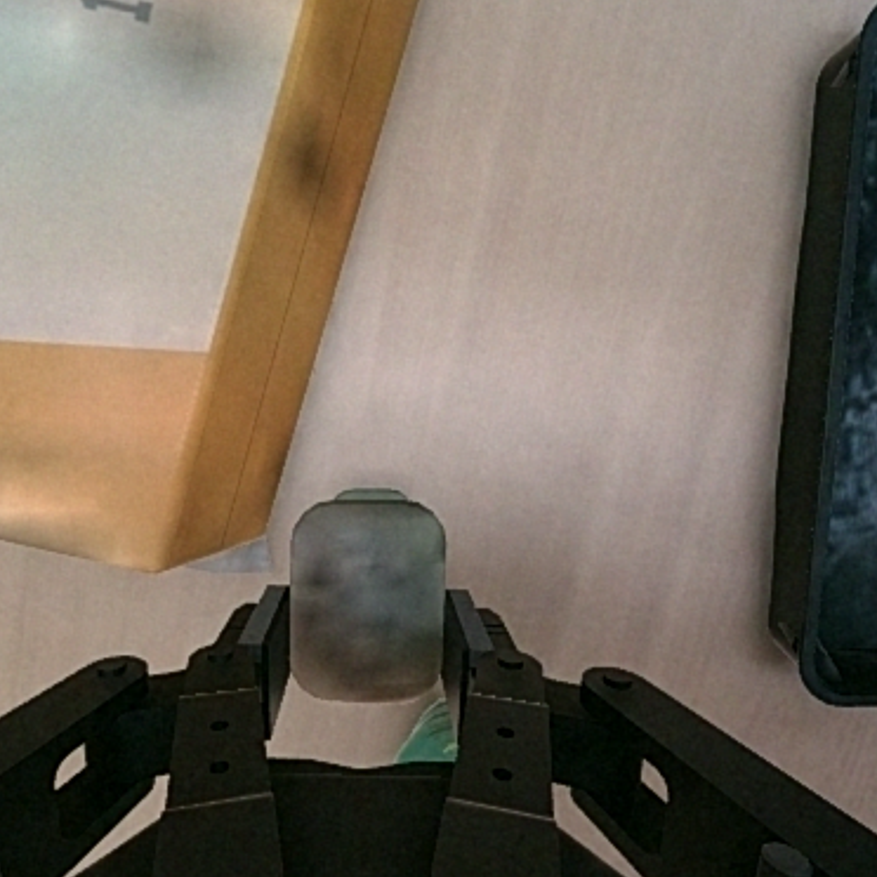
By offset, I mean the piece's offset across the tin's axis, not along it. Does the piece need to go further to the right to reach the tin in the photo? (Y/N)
N
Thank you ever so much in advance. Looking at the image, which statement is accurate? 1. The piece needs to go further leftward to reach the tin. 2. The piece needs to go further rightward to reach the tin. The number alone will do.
1
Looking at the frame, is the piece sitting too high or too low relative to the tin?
Too high
